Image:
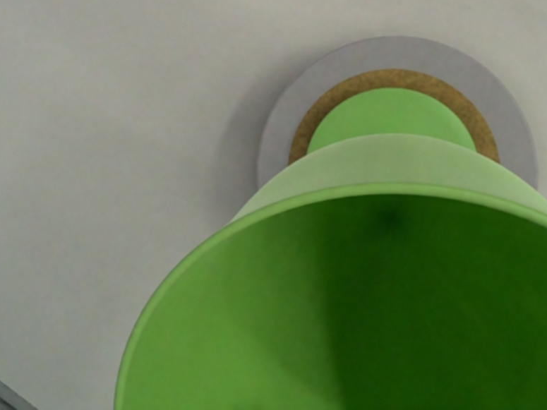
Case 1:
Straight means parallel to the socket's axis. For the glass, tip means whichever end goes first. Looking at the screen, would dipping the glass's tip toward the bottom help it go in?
Yes

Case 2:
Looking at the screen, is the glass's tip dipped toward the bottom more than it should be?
No

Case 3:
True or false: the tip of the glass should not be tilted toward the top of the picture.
True
